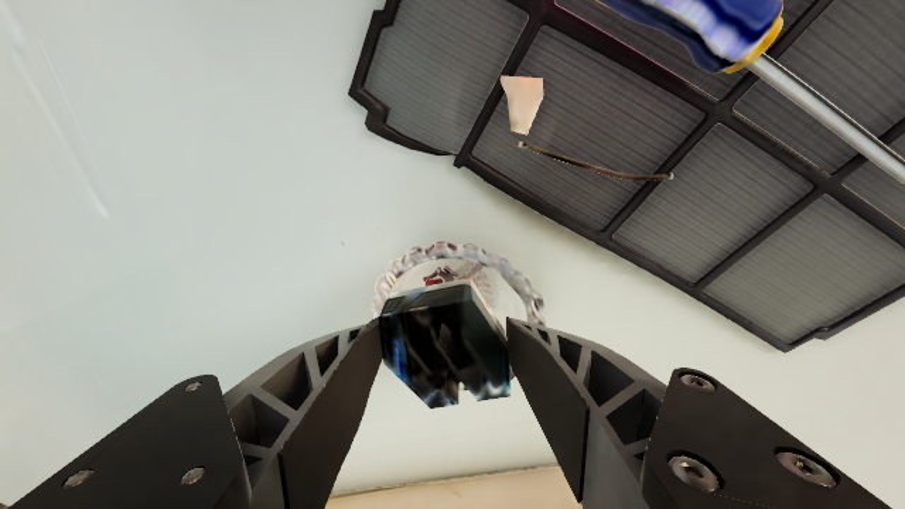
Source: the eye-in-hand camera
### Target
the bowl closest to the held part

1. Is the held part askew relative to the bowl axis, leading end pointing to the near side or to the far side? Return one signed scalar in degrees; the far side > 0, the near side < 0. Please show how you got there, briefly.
Leading end at [448, 333]
10 mm back along its center line: [449, 349]
If it were straight, that would be at [444, 350]
The difference has a component of 1.9 px to the near side
At about 1.89 px/mm, that's 1.9 / 1.89 = 1.0 mm
Its rear end leans asin(1.0 / 10) = 6° that way, so its leading end points to the far side
So: 6
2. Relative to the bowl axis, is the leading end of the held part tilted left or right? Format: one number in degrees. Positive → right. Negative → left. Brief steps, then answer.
Leading end at [448, 333]
10 mm back along its center line: [449, 349]
If it were straight, that would be at [444, 350]
The difference has a component of 4.4 px right
At about 2.55 px/mm, that's 4.4 / 2.55 = 1.7 mm
Its rear end leans asin(1.7 / 10) = 10° that way, so its leading end points left
So: -10
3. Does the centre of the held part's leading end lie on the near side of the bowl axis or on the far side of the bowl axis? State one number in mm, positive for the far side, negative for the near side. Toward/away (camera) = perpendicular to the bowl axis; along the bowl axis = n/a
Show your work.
Leading end at [448, 333], bowl at [454, 327]
Gap along the axis ≈ 19.6 mm
Pushed straight in, it lands at [455, 305]
Its miss has a component of 21.5 px to the near side
Scale that way ≈ 1.62 px/mm
Offset = 21.5 / 1.62 = 13.3 mm
So: -13.3
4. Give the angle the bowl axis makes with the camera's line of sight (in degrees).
41°
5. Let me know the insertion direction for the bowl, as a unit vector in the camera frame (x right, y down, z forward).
[0.16, -0.44, 0.89]
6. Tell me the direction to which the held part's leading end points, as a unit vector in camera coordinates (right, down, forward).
[-0.03, -0.38, 0.92]
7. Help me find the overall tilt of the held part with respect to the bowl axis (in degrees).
12°
